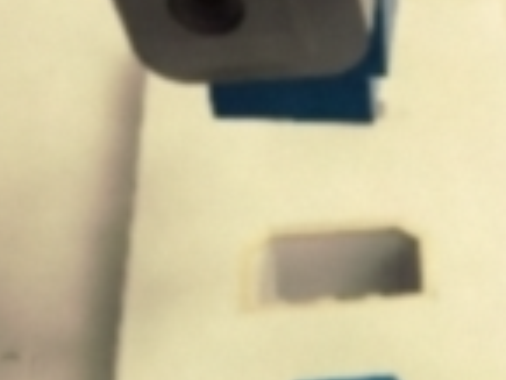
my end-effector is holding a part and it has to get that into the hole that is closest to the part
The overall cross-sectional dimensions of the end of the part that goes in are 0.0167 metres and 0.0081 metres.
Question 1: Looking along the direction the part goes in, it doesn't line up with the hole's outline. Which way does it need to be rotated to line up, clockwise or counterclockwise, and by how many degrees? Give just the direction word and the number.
counterclockwise 10
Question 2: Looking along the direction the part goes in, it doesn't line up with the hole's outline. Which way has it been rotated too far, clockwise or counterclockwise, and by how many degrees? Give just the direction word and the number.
clockwise 10
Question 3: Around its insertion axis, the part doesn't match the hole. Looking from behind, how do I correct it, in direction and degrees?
Counter-clockwise by 10°
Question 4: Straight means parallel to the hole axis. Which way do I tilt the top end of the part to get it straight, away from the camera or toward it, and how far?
Away from the camera, 4 degrees
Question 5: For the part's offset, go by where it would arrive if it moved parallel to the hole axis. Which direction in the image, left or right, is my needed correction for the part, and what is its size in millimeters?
Right, 3 mm
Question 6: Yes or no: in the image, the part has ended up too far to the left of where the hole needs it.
Yes
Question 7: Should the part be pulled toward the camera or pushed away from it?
pushed
